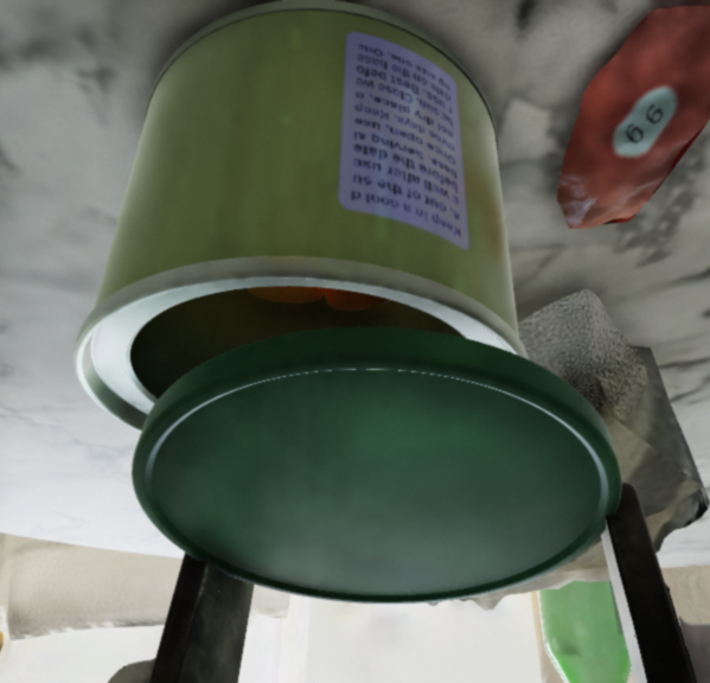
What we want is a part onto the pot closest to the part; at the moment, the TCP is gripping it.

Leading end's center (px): (376, 486)
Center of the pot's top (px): (307, 401)
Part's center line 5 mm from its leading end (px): (376, 509)
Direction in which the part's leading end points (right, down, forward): [0.02, -0.72, 0.69]
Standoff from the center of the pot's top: 15.0 mm
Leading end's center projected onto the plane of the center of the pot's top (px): (376, 414)
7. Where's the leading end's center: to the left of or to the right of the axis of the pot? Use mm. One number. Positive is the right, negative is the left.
14.0
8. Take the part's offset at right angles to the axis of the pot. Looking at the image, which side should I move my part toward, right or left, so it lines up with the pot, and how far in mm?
Left, 14.0 mm
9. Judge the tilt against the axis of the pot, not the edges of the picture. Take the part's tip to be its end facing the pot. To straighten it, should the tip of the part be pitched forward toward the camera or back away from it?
The tip should be pitched forward toward the camera.
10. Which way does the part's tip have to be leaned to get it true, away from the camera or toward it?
Toward
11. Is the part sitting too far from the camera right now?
Yes
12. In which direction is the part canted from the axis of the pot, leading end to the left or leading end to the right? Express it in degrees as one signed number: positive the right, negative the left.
2
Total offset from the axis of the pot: 15.3 mm
